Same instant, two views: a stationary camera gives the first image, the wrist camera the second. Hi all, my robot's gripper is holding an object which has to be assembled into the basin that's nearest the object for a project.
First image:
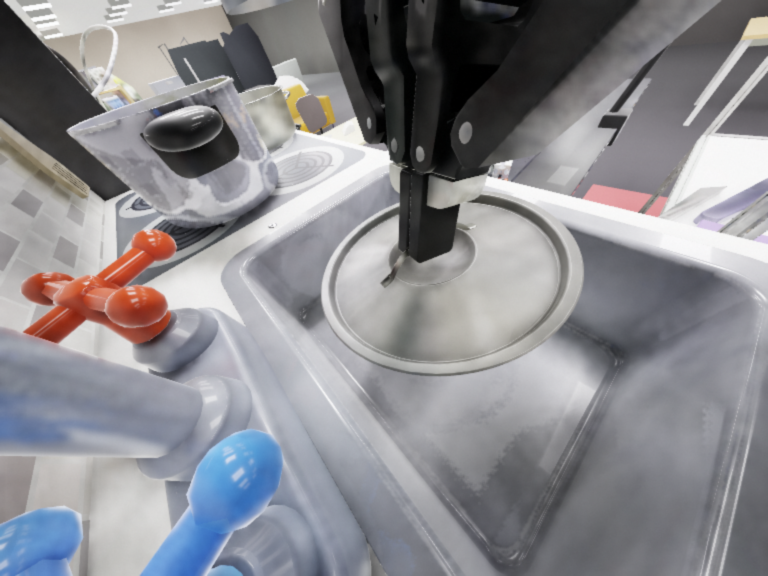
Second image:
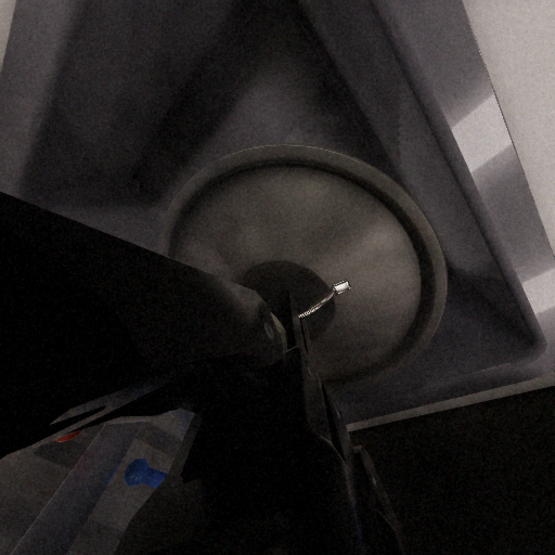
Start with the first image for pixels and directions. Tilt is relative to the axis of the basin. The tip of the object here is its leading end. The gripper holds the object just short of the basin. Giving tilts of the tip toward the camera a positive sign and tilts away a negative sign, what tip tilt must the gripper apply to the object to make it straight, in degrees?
-2°
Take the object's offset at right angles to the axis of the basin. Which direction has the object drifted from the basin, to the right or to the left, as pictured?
It has drifted to the right.
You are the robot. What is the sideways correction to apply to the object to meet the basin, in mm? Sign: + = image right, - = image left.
-2.3 mm
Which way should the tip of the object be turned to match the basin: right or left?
Left
